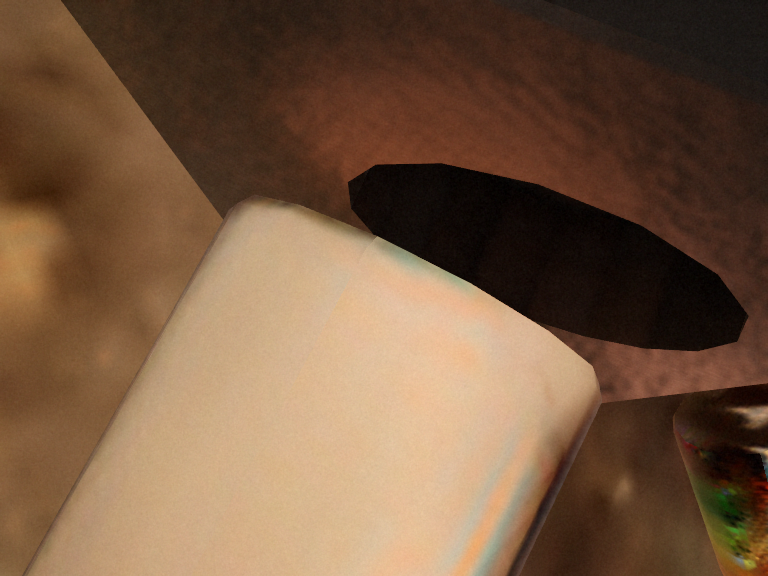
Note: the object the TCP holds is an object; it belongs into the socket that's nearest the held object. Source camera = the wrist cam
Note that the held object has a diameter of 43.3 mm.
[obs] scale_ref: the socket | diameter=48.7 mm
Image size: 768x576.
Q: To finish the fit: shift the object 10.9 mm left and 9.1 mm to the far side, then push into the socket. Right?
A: No. That move goes the wrong way. Swing the object's back end 4 degrees right and 3 degrees to the near side, pivoting on its leading end. Move the object 10.9 mm right and 9.1 mm to the far side. Then slide it straight in.

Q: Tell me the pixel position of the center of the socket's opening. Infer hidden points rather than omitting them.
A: (528, 269)

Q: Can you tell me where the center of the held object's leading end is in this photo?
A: (415, 295)

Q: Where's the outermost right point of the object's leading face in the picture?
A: (602, 389)

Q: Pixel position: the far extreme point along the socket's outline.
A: (501, 309)

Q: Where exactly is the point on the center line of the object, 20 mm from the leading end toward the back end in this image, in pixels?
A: (329, 462)

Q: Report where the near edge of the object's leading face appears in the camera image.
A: (410, 249)

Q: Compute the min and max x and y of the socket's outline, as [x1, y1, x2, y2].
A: [348, 163, 744, 350]

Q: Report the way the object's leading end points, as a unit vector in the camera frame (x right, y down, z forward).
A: [0.46, -0.88, 0.13]

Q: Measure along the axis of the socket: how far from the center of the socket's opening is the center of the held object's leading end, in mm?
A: 10.3 mm

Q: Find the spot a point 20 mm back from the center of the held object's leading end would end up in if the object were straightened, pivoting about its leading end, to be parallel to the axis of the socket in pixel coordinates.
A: (341, 469)

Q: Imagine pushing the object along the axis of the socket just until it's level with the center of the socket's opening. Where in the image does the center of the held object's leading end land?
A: (451, 213)
